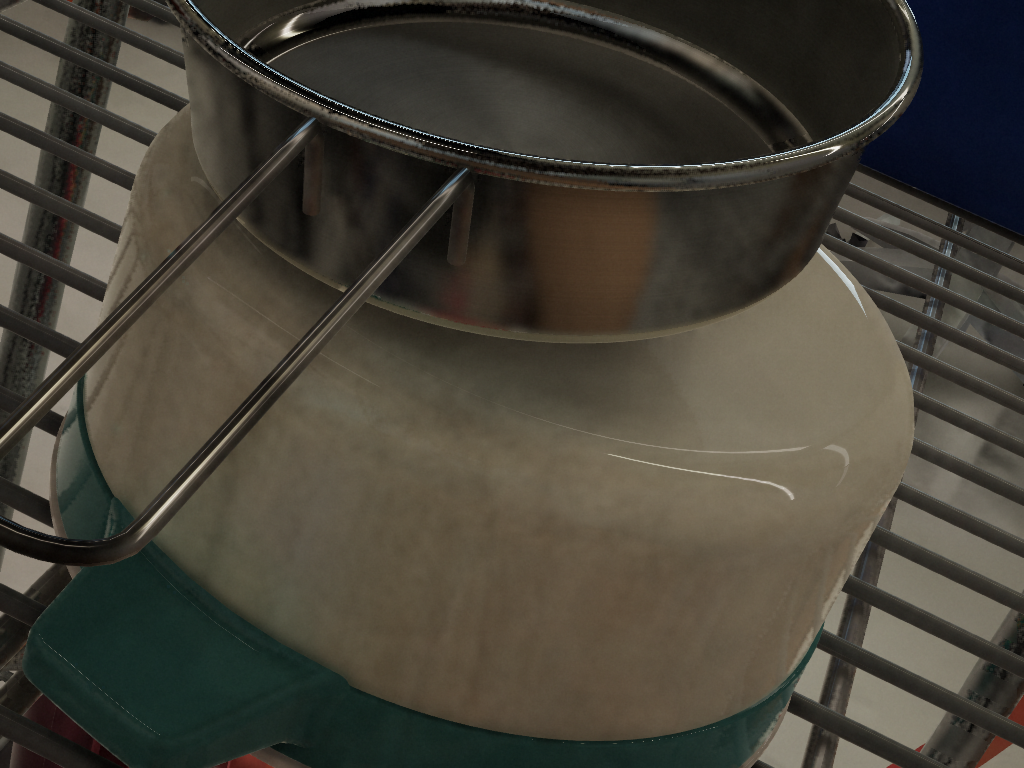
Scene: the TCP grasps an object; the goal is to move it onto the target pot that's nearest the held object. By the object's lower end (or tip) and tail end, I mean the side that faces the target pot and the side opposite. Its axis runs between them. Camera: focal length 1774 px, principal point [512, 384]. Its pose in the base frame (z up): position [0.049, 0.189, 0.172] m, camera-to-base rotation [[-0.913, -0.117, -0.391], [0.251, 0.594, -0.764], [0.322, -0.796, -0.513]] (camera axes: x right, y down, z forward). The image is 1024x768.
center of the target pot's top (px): [558, 235]
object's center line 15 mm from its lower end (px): [529, 65]
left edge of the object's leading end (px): [215, 91]
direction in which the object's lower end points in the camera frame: [-0.15, 0.78, 0.61]
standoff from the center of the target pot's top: 12.8 mm
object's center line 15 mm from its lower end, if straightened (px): [548, 65]
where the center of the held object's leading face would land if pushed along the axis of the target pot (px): [483, 238]

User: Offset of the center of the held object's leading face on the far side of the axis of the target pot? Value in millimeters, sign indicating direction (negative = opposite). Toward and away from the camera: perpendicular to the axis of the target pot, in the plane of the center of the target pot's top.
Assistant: -9.7

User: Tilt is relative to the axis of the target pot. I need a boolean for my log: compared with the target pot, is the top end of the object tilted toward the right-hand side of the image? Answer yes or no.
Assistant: no

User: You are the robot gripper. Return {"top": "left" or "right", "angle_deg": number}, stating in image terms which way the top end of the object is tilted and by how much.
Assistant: {"top": "left", "angle_deg": 9}

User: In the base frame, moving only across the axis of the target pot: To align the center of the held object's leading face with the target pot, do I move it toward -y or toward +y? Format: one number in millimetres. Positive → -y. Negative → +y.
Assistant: +4.5

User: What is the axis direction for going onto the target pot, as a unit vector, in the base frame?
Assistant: [0.00, 0.00, -1.00]

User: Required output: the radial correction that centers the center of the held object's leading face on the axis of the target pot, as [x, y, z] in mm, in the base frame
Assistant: [-13.1, -4.5, 0.0]

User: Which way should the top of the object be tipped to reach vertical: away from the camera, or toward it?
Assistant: away

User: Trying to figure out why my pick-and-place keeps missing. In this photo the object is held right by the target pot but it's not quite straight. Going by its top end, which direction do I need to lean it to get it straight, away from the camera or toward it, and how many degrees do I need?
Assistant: Away from the camera, 7°
